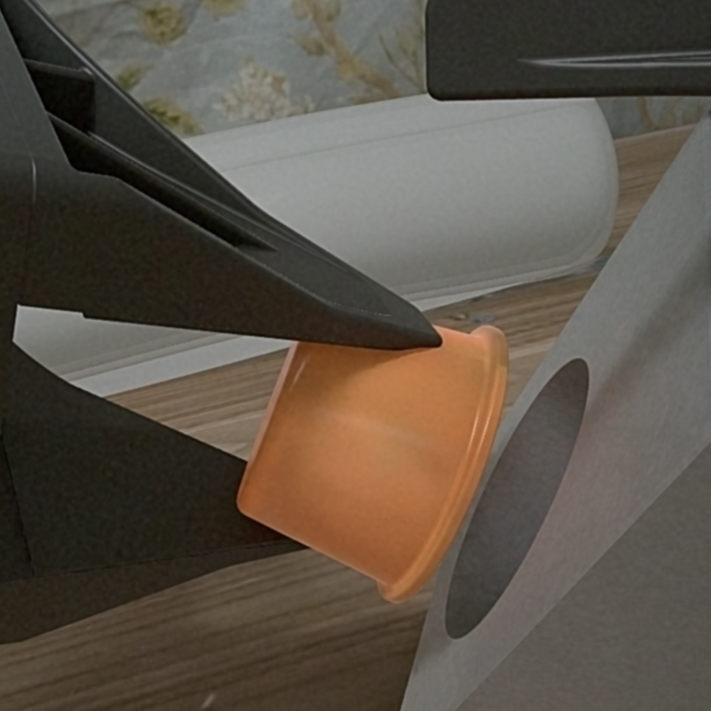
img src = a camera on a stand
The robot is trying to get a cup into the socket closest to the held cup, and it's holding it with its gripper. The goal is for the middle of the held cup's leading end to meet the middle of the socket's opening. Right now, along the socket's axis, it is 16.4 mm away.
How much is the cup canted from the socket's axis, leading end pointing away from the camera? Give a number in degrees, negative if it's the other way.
7
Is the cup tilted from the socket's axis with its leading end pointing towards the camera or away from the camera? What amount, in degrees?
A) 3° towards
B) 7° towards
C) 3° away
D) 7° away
D
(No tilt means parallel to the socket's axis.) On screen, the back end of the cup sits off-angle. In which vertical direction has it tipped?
Down
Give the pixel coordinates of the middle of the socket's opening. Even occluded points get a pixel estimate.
(511, 497)
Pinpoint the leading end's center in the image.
(441, 464)
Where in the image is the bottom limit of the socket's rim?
(447, 633)
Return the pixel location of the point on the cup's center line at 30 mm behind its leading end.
(311, 416)
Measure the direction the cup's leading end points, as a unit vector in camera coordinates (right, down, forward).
[0.93, 0.34, 0.10]
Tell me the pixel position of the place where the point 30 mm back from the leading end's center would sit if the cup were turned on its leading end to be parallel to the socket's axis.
(314, 407)
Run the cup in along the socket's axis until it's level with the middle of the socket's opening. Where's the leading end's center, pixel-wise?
(511, 496)
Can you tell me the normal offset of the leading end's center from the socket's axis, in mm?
0.3 mm
